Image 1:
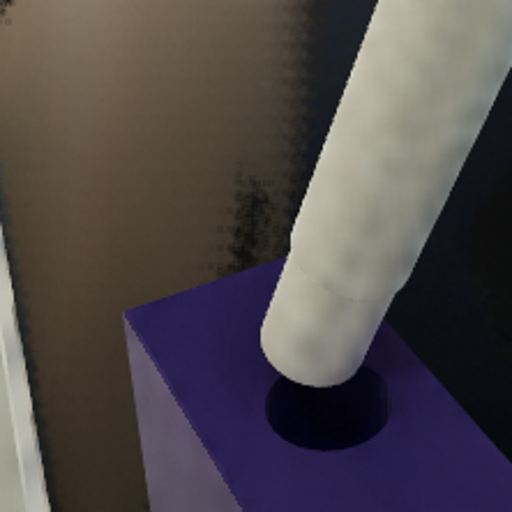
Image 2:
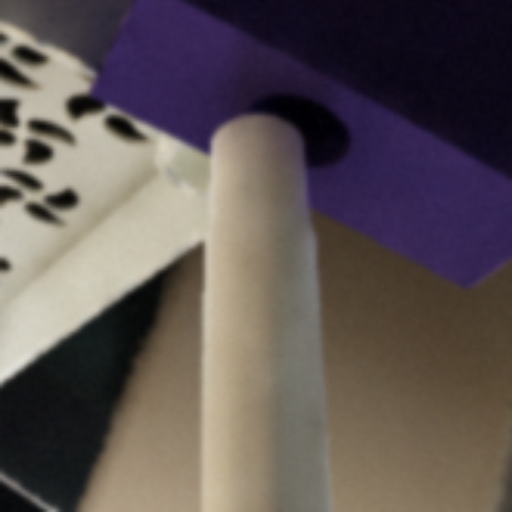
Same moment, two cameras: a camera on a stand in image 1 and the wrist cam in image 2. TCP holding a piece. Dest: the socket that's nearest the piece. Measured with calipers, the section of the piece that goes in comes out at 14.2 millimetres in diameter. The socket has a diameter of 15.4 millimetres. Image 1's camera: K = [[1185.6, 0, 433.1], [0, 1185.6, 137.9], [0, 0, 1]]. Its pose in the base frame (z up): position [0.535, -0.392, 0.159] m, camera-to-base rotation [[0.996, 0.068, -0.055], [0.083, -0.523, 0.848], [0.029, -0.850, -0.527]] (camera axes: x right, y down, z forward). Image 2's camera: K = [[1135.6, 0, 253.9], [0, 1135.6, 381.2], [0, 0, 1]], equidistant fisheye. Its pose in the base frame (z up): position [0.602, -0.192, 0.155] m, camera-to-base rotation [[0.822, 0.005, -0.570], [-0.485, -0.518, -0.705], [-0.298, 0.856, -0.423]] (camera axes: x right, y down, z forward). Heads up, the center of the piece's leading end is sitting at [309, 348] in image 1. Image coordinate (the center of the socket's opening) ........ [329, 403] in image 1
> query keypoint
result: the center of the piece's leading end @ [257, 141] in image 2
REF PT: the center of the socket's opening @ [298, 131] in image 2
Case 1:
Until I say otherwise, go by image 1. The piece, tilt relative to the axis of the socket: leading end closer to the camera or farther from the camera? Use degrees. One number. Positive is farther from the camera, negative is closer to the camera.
9
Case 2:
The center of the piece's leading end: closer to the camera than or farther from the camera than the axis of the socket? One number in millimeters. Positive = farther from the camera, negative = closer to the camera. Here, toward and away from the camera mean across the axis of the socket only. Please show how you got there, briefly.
Image 1: leading end at [309, 348], socket at [329, 403]
Image 2: leading end at [257, 141], socket at [298, 131]
Let g be the gap along the axis, d the offset away from image 1's camera, and s the offset to the right in image 1
s ≈ -2.2 mm
In image 1 it looks 6.5 mm out along the axis: 0.72 g + 0.7 d + 0.01 s = 6.5
In image 2 it looks 3.3 mm out along the axis: 0.79 g - 0.38 d - 0.48 s = 3.3
Solving: g = 4.9 mm, d = 4.3 mm
Answer: 4.3
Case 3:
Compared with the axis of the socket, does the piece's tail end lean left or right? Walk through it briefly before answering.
Leading end at [309, 348]
30 mm back along its center line: [385, 171]
If it were straight, that would be at [302, 139]
The difference has a component of 81.7 px right
At about 9.32 px/mm, that's 81.7 / 9.32 = 8.8 mm
Its tail end leans asin(8.8 / 30) = 17° that way, so its leading end points left
Answer: right
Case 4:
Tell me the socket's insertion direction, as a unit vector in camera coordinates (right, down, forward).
[-0.03, 0.85, 0.53]
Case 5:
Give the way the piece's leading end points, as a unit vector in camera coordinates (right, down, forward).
[-0.33, 0.74, 0.59]
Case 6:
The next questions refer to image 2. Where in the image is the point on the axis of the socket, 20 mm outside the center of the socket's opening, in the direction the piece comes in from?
[256, 243]
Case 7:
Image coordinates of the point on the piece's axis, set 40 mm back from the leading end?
[264, 390]
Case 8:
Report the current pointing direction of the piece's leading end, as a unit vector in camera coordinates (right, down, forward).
[-0.02, -0.86, 0.52]
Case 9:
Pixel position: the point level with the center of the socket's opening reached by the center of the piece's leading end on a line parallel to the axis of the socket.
[267, 116]
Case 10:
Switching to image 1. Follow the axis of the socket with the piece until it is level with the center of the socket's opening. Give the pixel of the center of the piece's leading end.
[310, 378]
